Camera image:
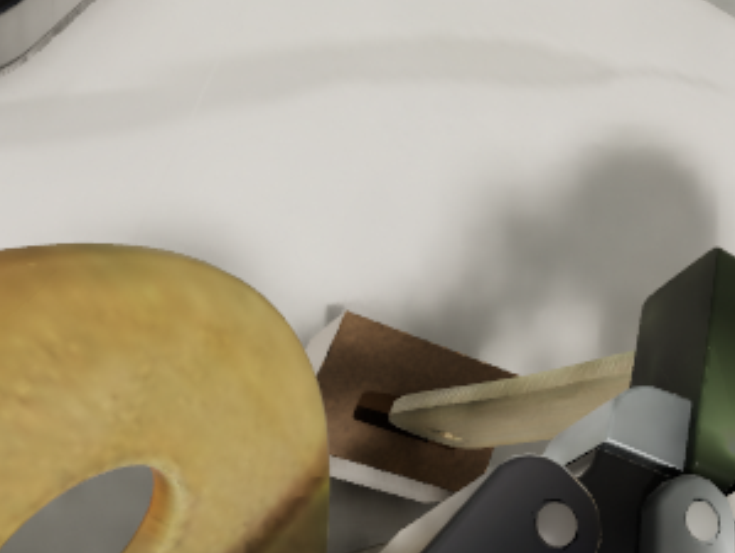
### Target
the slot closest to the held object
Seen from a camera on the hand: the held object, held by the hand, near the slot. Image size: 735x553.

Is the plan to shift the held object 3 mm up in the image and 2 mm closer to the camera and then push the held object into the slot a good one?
Not yet. Tilt the held object's tail end 3.3 degrees closer to the camera, pivoting on its leading end. Twist it 2.5 degrees counterclockwise, as seen from its tail end. Then make that move, and push it straight in.
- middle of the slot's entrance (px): (411, 419)
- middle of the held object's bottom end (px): (420, 426)
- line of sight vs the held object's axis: 19.0 degrees
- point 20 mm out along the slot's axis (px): (430, 412)
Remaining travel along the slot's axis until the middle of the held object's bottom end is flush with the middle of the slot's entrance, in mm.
Can't tell exactly from this far: about 0 to 8 mm. A closer look would settle it.
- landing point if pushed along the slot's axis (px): (420, 426)
